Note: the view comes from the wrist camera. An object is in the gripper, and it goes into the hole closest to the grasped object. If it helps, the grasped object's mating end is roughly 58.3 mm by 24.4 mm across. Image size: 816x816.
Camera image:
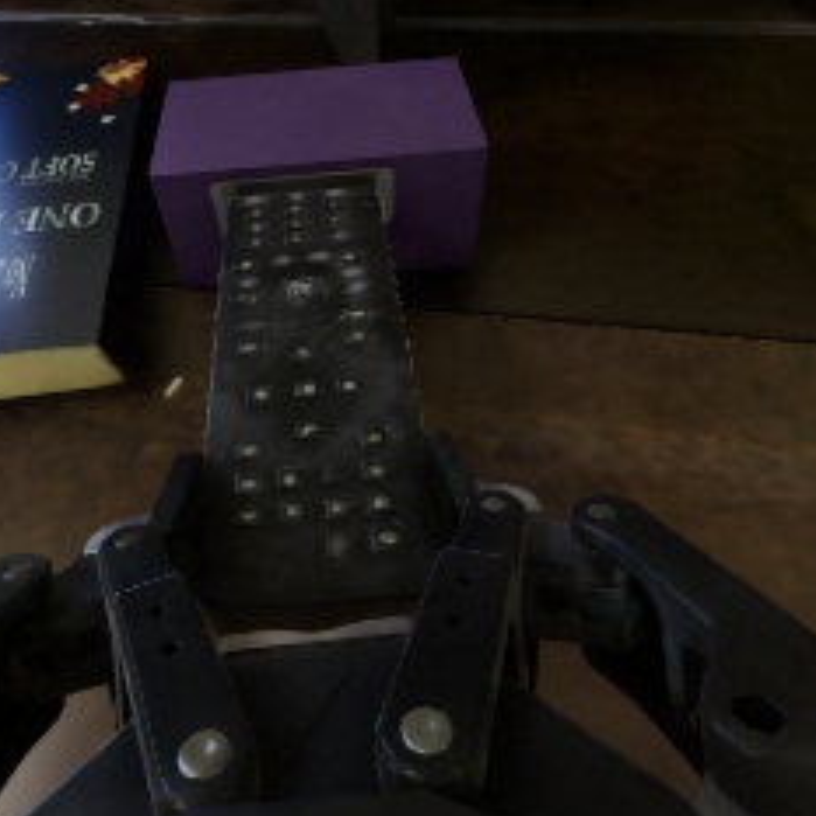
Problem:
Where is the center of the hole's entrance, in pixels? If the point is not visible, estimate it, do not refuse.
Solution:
(304, 204)

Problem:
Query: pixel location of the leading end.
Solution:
(304, 211)

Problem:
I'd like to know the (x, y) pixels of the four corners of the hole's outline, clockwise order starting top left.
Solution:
(219, 185), (382, 171), (383, 222), (231, 235)

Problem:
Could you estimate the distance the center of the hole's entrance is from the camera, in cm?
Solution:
26.6 cm

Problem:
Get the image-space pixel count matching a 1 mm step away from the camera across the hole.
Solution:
1.7

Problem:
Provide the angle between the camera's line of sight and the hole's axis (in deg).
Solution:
47 degrees

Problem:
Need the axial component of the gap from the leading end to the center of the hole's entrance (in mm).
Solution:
6 mm

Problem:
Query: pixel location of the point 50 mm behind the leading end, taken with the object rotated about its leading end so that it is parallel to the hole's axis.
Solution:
(308, 321)

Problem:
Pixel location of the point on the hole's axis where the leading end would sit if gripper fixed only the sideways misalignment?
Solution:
(304, 215)

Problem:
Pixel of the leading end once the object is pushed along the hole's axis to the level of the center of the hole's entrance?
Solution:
(303, 200)

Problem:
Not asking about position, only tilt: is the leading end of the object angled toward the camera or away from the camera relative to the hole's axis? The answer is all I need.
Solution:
away

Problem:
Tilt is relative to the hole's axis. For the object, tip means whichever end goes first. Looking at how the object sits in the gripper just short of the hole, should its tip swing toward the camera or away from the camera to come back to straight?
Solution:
Its tip should swing 4° toward the camera.

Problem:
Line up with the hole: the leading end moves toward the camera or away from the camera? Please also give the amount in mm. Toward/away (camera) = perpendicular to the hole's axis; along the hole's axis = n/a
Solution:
away, 3 mm

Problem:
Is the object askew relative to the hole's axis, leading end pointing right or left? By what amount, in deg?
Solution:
0 degrees
